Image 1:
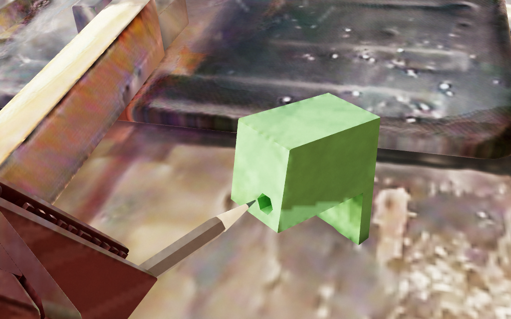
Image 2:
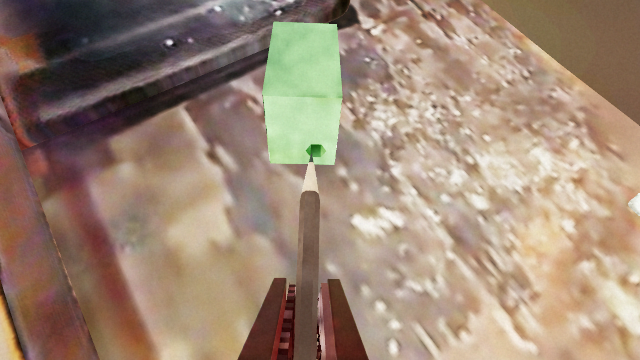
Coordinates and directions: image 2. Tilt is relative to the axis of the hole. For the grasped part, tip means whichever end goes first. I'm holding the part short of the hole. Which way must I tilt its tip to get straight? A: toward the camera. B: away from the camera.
B
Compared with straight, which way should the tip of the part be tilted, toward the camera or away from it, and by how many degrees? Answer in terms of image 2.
Away from the camera, 14.9°
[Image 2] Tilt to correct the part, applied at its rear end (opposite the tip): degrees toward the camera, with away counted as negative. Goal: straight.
14.9°
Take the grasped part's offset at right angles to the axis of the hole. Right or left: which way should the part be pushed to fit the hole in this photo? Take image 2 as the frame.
It should be pushed to the right.
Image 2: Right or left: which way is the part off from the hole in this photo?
It's off to the left.
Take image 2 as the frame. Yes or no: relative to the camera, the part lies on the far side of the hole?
No
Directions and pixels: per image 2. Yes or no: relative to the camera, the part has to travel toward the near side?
No
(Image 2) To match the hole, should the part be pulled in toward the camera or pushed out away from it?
Pushed out
